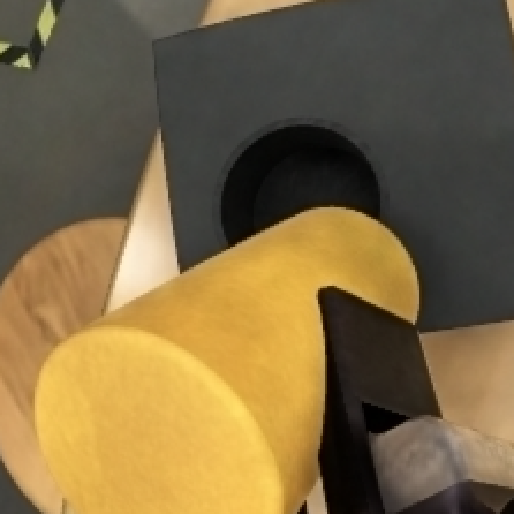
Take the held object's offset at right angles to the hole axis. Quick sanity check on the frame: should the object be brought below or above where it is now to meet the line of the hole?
Above
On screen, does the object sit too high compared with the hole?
No
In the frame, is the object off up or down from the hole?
down
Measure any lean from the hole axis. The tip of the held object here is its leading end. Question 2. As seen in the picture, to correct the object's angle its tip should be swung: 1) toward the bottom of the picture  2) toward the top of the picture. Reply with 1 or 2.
1
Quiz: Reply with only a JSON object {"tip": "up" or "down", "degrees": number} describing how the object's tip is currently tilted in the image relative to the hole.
{"tip": "up", "degrees": 14.6}
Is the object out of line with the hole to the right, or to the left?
right
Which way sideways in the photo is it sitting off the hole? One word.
right
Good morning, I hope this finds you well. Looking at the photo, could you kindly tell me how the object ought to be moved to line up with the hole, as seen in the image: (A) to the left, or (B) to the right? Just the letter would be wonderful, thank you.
A
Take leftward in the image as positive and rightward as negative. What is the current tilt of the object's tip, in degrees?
-10.9°
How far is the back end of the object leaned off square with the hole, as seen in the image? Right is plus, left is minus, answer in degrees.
-10.9°
